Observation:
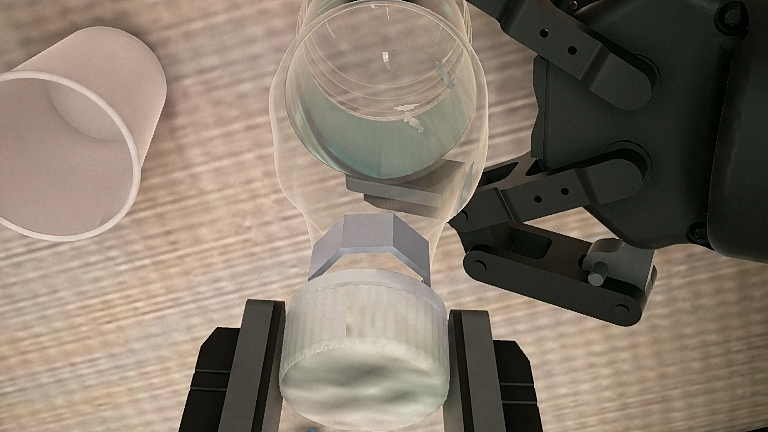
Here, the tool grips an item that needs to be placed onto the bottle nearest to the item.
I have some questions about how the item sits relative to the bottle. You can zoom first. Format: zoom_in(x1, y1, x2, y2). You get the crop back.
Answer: zoom_in(210, 162, 480, 432)
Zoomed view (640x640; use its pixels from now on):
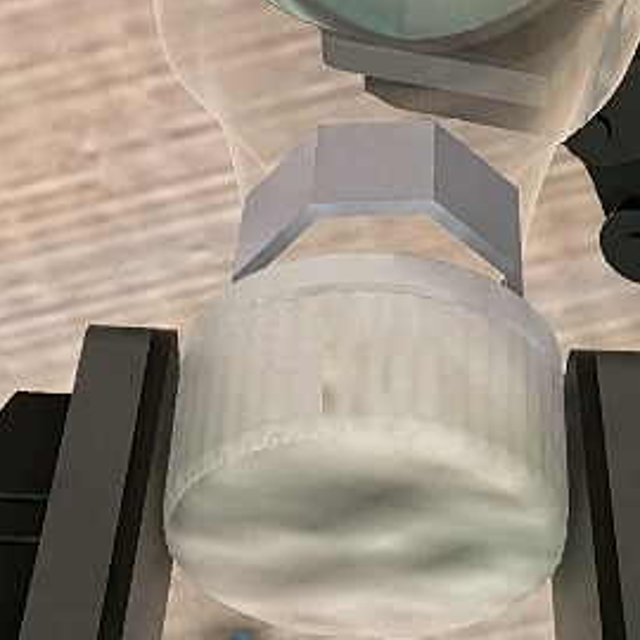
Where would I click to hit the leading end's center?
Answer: x=371, y=368
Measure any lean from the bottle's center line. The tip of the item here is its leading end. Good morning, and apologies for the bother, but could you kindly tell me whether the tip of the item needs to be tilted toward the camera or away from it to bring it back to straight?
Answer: Away
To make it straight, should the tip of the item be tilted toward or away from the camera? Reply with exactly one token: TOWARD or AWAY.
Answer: AWAY
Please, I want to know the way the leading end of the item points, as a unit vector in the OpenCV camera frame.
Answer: [0.02, -0.75, 0.66]
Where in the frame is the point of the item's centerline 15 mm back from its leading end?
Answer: x=365, y=528
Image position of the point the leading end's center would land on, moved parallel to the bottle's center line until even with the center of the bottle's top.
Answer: x=373, y=325
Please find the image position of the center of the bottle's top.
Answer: x=380, y=325
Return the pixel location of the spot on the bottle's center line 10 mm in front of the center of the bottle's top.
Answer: x=377, y=396
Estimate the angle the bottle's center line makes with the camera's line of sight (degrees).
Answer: 35°
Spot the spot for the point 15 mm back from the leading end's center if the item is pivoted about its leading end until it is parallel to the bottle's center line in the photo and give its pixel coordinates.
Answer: x=365, y=484
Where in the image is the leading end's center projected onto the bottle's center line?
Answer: x=378, y=368
